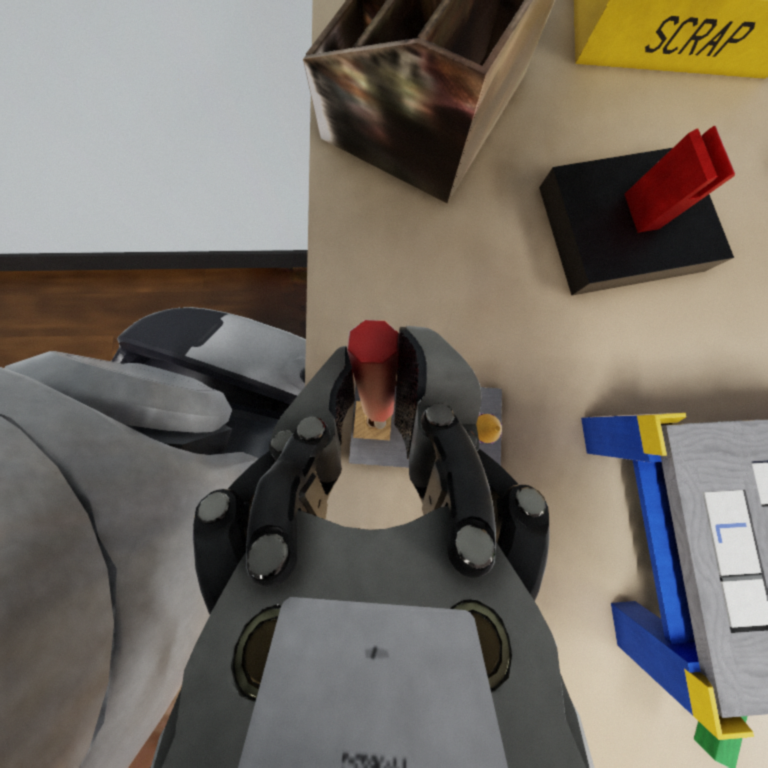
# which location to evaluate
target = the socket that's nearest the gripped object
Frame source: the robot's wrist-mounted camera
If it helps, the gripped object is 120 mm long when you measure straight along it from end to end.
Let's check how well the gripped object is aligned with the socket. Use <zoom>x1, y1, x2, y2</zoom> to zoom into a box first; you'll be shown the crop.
<zoom>330, 370, 430, 470</zoom>
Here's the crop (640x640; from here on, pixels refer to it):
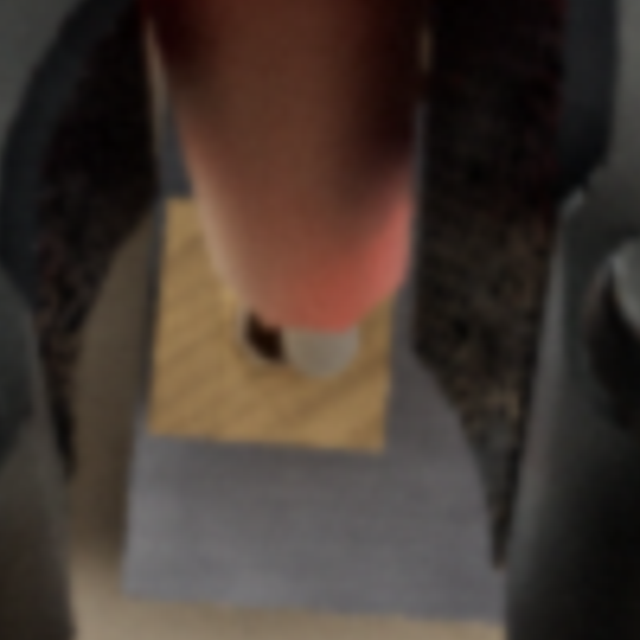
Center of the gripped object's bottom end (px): x=320, y=342
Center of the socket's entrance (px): x=274, y=323
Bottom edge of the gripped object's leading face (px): x=320, y=379
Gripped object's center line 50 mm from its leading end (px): x=309, y=207
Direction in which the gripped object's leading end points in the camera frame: [0.01, 0.37, 0.93]
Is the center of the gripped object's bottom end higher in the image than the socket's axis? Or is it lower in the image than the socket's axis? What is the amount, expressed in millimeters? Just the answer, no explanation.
Lower, 3 mm
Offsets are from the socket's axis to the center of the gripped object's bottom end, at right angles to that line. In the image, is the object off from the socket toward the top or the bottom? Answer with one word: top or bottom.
bottom
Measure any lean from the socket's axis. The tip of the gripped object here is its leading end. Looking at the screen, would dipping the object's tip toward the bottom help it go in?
No
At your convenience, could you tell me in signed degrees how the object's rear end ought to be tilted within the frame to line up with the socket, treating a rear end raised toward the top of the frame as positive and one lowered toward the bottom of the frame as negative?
-13.7°
